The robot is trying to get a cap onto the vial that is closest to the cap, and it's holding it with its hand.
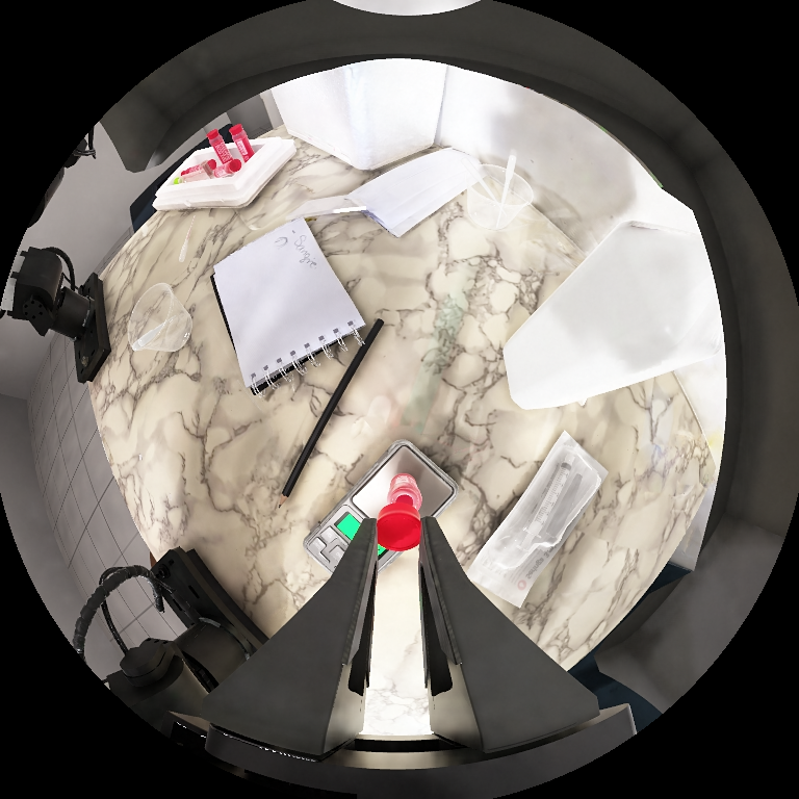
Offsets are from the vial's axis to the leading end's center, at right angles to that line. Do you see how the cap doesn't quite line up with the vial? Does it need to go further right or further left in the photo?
It needs to go further right.

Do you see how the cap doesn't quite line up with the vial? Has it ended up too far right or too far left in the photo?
It's ended up too far left.

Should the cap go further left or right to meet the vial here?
right

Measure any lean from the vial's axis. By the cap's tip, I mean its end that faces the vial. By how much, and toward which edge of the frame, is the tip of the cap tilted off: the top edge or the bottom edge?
23° toward the top edge

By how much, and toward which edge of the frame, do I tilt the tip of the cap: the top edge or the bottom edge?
23° toward the bottom edge

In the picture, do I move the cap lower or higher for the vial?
Move it lower in the picture.

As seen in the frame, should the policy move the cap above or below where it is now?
Below

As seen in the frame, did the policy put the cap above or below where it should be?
Above
